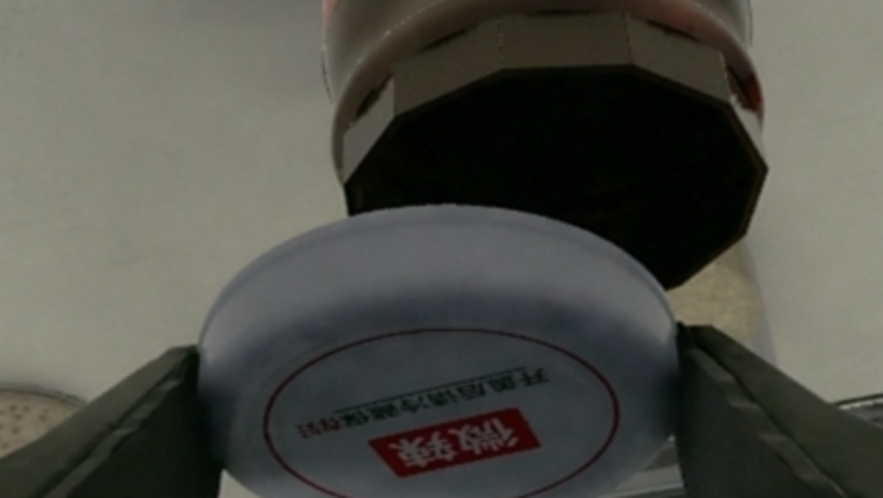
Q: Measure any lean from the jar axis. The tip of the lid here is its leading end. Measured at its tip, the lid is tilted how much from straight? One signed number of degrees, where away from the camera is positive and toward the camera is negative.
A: +4°
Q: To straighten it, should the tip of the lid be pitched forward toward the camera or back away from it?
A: The tip should be pitched forward toward the camera.
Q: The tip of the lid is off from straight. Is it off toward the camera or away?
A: away
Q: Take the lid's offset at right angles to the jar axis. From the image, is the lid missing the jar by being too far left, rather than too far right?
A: Yes
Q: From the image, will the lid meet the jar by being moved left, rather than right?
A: No
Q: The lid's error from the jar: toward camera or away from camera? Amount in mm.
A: Away from camera, 11.2 mm.
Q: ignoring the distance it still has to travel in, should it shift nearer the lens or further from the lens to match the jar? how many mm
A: nearer the lens, 11.2 mm
